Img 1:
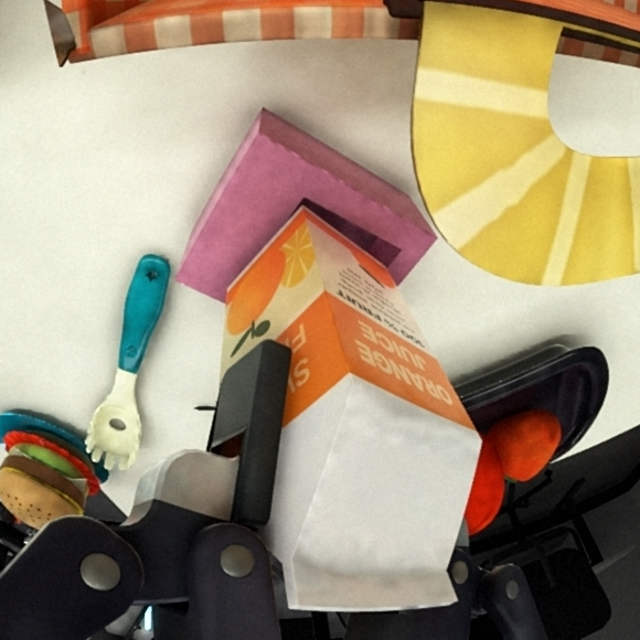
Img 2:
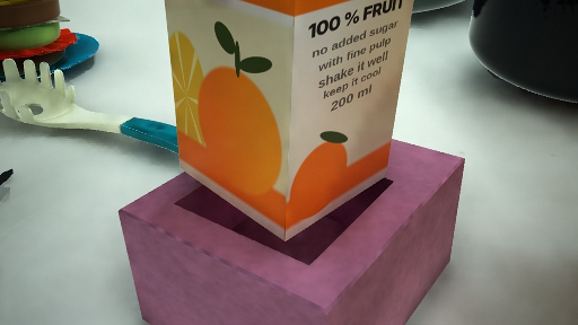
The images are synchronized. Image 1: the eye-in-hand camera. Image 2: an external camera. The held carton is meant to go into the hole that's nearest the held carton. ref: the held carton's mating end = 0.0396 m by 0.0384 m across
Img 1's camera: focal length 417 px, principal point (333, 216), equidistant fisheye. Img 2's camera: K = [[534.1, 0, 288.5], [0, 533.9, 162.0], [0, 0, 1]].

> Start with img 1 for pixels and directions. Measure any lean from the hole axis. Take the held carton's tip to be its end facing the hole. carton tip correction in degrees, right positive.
3
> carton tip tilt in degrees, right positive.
-3
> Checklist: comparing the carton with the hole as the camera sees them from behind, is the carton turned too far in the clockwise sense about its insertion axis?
Yes
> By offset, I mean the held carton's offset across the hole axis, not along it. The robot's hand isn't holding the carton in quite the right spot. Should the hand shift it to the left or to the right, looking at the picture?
It should shift it to the right.
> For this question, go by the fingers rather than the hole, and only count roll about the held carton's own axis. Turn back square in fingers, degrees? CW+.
-6°
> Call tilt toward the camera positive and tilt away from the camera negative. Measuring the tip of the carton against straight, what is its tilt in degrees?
-4°
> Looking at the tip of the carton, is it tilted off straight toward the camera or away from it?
Away
